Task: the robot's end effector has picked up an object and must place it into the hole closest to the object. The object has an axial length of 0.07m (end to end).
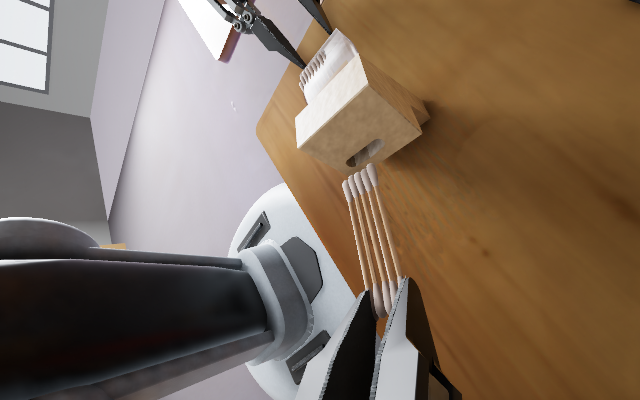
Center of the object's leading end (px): (358, 171)
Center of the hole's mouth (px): (365, 154)
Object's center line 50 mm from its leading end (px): (380, 267)
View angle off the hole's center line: 49°
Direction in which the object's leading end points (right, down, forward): [-0.12, -0.87, 0.48]
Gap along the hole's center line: 13 mm
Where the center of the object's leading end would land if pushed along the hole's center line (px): (354, 153)
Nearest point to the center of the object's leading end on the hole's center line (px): (370, 172)
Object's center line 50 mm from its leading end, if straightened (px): (379, 265)
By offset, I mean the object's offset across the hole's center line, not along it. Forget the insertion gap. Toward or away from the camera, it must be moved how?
Away from the camera
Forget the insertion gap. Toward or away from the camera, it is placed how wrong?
Too much toward the camera
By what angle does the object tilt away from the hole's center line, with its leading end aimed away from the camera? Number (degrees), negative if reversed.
-5
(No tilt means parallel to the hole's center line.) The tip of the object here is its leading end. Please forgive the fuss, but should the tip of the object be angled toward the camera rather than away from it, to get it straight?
No
